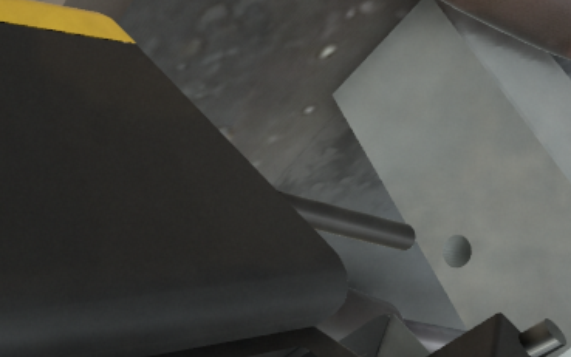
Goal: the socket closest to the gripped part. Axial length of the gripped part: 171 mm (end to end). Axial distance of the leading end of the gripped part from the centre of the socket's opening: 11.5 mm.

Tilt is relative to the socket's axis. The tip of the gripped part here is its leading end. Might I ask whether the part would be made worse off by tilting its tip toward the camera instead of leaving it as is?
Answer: No
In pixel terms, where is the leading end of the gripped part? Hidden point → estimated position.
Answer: (406, 237)
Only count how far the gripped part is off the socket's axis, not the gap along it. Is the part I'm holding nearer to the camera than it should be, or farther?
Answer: It's farther than it should be.
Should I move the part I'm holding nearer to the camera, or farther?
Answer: I should move it nearer.
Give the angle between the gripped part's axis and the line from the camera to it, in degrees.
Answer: 39
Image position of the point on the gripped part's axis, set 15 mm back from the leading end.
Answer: (348, 221)
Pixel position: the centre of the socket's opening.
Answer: (456, 251)
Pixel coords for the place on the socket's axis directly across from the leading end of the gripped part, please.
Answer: (412, 242)
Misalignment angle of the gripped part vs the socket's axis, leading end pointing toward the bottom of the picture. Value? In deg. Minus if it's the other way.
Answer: 3
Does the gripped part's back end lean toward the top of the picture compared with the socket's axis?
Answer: yes
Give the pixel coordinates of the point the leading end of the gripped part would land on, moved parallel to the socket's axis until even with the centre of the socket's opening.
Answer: (449, 246)
